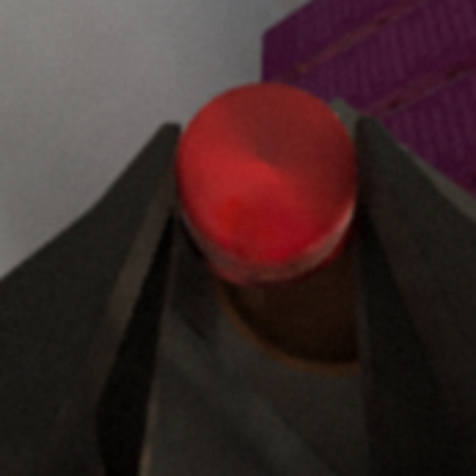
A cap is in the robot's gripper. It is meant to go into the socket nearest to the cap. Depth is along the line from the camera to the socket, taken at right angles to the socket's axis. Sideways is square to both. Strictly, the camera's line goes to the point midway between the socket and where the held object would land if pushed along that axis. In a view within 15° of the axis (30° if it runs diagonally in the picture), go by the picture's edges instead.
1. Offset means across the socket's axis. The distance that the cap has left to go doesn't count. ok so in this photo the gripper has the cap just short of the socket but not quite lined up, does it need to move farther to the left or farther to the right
farther to the right
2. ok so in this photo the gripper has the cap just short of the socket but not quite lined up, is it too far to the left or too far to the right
too far to the left
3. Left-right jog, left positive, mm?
-13.8 mm
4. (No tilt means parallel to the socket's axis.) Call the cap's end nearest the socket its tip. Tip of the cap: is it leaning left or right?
Right.
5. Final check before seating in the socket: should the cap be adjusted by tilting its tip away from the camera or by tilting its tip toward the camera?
It should be adjusted by tilting its tip 27° toward the camera.
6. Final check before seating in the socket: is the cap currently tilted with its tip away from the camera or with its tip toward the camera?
It is tilted with its tip 27° away from the camera.
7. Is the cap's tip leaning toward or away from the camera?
It's leaning away from the camera.
